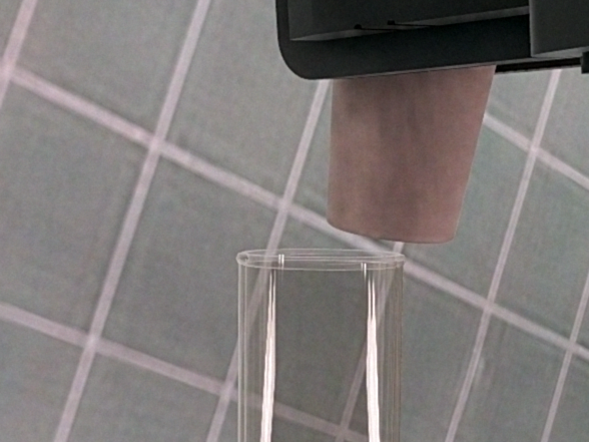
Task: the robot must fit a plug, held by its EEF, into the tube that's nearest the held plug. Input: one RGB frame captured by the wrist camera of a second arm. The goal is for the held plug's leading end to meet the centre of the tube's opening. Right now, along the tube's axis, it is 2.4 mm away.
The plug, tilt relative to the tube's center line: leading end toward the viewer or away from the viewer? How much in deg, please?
Away, 7°

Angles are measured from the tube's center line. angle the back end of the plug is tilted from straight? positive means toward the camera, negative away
+7°

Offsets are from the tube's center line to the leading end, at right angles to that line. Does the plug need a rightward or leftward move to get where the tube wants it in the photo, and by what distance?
Leftward, 8 mm

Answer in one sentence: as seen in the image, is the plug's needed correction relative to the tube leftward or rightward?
Its needed correction is leftward.

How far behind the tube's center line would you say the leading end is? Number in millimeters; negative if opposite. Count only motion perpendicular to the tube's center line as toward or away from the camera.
5

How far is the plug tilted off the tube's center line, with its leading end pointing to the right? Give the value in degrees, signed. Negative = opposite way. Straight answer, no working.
-7

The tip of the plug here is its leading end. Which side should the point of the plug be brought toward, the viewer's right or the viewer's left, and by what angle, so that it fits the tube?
The viewer's right, 7°
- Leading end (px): x=389, y=231
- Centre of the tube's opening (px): x=321, y=253
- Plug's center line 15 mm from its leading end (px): x=407, y=104
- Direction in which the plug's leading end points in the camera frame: [-0.12, 0.96, 0.24]
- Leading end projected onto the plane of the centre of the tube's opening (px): x=389, y=252
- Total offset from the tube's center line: 10 mm
